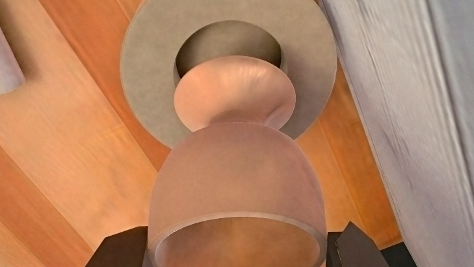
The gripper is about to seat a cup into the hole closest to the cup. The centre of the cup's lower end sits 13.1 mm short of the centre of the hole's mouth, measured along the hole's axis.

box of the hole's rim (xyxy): [173, 20, 287, 123]
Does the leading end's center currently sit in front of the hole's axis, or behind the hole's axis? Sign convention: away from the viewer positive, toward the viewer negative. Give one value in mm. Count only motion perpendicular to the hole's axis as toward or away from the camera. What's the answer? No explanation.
3
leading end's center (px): [235, 98]
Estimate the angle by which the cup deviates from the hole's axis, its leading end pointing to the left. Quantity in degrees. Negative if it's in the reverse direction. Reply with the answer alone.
-5
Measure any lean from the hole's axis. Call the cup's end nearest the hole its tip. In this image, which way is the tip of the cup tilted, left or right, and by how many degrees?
Right, 5 degrees
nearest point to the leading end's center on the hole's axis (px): [233, 91]
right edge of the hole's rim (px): [287, 67]
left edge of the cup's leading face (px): [176, 103]
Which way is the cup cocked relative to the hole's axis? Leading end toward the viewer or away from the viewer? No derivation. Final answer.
toward
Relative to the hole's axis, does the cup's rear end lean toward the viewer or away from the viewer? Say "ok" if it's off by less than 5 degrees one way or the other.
away
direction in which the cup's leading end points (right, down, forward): [-0.04, -0.68, 0.73]
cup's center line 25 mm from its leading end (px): [236, 155]
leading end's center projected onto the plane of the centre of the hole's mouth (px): [232, 82]
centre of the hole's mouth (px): [231, 75]
